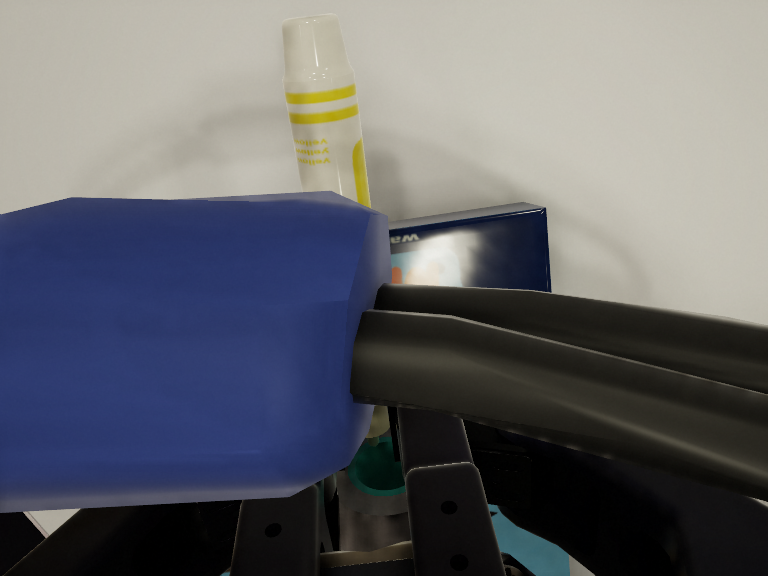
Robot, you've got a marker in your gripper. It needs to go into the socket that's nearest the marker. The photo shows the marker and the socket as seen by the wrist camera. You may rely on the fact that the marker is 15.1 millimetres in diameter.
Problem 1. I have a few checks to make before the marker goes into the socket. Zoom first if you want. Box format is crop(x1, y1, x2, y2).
crop(310, 360, 470, 520)
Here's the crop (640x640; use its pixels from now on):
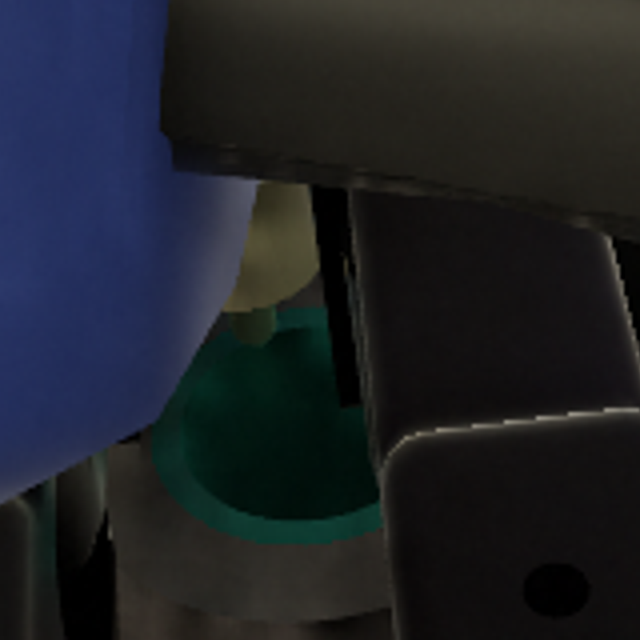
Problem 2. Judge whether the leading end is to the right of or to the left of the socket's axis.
Left
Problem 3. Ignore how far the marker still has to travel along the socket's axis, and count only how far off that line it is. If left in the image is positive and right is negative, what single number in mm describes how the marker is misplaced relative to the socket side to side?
+3 mm
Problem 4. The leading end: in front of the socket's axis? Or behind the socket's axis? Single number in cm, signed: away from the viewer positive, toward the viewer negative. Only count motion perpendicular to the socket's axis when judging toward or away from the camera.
0.8
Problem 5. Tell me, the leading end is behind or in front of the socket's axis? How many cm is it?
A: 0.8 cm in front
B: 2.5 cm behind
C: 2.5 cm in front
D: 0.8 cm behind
D
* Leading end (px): (255, 340)
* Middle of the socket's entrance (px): (309, 418)
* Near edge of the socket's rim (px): (326, 518)
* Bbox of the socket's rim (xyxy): [180, 325, 441, 521]
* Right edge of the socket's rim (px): (439, 396)
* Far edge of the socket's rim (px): (294, 327)
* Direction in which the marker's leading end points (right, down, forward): [0.11, 0.88, 0.45]
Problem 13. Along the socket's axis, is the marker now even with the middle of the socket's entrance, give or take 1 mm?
Yes
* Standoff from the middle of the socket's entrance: 0.0 cm
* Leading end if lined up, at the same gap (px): (309, 417)
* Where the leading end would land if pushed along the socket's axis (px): (256, 341)
